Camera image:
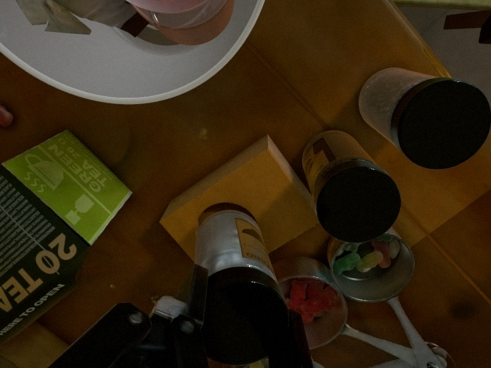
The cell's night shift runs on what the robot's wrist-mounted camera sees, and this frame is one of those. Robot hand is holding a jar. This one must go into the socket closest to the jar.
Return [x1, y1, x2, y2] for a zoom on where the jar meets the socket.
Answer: [100, 108, 360, 368]
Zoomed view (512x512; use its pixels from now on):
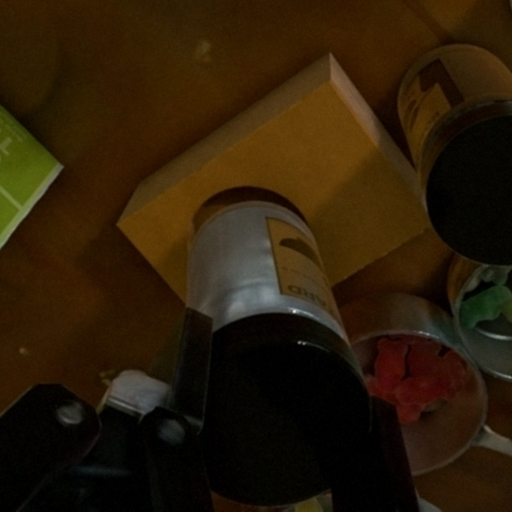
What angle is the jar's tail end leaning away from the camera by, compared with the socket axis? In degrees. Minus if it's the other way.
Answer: -5
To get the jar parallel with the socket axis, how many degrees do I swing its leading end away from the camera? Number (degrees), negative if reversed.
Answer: -5
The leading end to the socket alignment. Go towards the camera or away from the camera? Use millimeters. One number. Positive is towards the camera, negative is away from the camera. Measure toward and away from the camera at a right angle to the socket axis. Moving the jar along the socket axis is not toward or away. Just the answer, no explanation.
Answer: -2.6
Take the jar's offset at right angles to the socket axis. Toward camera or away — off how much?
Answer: 2.6 mm toward the camera.
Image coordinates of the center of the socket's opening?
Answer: (249, 243)
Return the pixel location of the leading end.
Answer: (253, 259)
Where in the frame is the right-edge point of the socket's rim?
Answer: (310, 253)
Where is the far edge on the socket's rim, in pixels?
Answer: (239, 296)
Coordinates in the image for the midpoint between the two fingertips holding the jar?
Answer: (273, 380)
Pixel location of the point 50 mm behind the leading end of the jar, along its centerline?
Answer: (263, 336)
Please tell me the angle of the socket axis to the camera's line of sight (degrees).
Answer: 28 degrees
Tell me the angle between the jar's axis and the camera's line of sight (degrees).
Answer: 25 degrees
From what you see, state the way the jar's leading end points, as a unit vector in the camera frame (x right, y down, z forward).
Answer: [-0.10, -0.29, 0.95]
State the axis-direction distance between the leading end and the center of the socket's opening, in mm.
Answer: 15.7 mm
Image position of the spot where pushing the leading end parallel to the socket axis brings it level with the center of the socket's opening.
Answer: (256, 238)
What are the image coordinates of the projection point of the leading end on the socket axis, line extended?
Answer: (245, 265)
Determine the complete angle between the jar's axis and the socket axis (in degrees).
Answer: 9 degrees
